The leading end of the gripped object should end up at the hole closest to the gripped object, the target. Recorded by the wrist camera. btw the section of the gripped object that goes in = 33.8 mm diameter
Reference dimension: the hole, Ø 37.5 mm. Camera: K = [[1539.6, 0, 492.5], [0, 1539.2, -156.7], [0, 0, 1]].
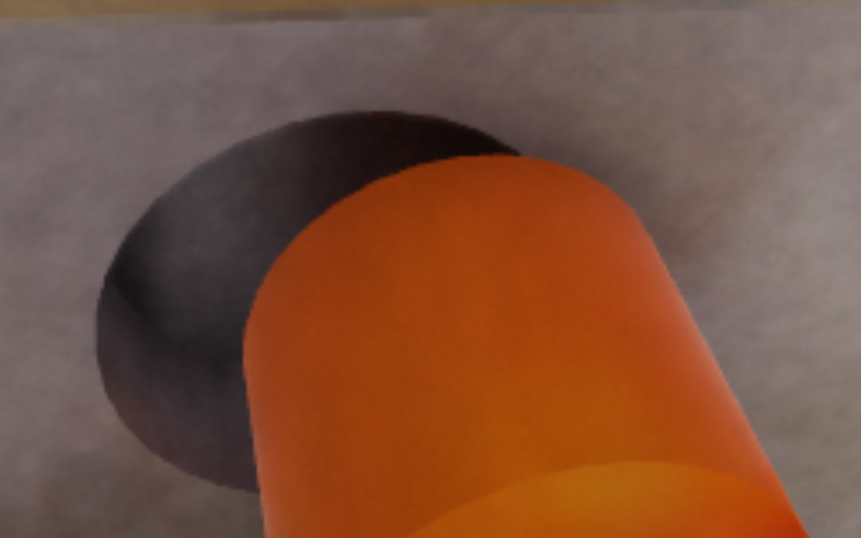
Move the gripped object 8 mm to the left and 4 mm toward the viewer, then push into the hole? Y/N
Yes. It's already straight, so go ahead.
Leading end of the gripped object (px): x=457, y=326
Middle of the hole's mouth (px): x=345, y=315
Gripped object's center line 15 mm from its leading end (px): x=503, y=481
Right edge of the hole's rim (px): x=581, y=245
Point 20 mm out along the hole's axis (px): x=391, y=533
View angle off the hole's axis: 44°
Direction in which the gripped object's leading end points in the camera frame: [-0.23, -0.44, 0.87]
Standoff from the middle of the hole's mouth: 0 mm
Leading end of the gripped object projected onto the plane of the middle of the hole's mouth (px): x=456, y=323
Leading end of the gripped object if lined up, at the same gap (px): x=345, y=318
